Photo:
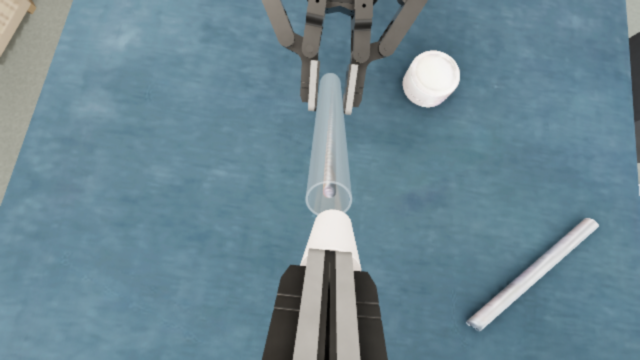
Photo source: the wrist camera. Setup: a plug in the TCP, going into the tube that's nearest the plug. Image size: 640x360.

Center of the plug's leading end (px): (333, 223)
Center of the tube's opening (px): (328, 200)
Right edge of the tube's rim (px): (349, 200)
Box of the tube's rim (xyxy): [308, 183, 349, 216]
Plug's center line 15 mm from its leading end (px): (331, 248)
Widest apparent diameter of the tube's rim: 41 px
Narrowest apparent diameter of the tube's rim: 33 px
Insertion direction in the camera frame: [0.03, -0.55, 0.84]
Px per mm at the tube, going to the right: 2.2
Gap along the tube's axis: 13 mm
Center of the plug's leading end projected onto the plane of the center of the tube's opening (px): (332, 204)
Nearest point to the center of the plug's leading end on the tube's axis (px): (328, 219)
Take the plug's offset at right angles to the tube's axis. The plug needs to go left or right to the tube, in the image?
Left
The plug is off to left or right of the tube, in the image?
Right
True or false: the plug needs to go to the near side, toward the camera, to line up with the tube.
True
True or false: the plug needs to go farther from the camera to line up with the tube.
False
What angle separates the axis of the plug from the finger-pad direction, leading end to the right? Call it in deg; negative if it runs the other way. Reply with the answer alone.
1
